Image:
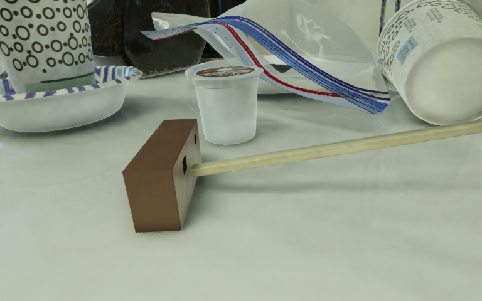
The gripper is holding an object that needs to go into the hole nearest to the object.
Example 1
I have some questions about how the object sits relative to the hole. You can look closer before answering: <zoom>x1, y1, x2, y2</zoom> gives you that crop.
<zoom>150, 110, 250, 210</zoom>
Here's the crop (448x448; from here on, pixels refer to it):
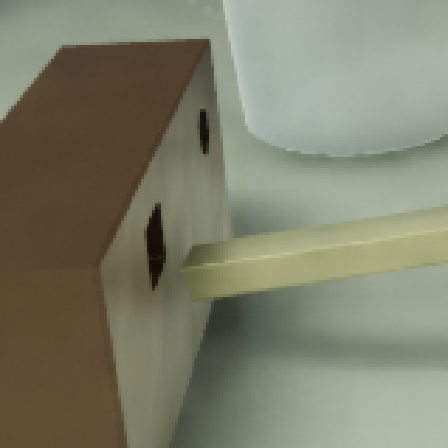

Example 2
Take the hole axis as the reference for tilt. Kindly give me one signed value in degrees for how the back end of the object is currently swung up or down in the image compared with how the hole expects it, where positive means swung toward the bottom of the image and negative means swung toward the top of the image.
-6°

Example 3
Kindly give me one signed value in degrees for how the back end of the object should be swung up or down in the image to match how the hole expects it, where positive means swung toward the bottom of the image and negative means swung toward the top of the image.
+6°

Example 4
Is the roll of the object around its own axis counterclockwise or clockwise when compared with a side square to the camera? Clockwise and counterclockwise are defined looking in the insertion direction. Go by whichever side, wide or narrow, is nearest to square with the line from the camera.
counterclockwise

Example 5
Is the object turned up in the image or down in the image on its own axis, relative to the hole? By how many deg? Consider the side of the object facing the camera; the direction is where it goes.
down, 2°

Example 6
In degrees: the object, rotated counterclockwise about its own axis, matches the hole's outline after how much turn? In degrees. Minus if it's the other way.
-2

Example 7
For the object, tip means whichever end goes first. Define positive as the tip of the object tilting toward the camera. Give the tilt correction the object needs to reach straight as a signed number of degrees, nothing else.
10

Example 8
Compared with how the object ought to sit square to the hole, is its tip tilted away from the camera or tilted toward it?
Away from the camera

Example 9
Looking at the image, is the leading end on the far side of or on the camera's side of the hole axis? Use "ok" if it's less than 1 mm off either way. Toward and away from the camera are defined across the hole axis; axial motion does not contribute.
far side

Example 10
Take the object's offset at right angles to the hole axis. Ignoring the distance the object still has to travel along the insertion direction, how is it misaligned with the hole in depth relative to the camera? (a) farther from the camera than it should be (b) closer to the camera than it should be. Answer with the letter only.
a

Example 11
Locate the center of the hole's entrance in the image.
x=155, y=245

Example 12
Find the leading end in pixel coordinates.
x=192, y=273

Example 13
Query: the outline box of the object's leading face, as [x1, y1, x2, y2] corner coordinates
[179, 244, 204, 303]

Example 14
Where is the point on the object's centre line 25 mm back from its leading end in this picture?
x=420, y=237

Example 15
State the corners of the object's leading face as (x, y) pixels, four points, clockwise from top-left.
x=193, y=244, x=204, y=277, x=191, y=303, x=179, y=268

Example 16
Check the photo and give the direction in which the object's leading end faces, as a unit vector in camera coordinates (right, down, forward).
[-0.97, 0.16, 0.20]

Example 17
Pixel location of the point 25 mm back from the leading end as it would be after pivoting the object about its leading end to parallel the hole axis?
x=427, y=262

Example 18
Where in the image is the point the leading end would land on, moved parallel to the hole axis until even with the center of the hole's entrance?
x=175, y=274

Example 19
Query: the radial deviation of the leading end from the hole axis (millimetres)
9.9 mm
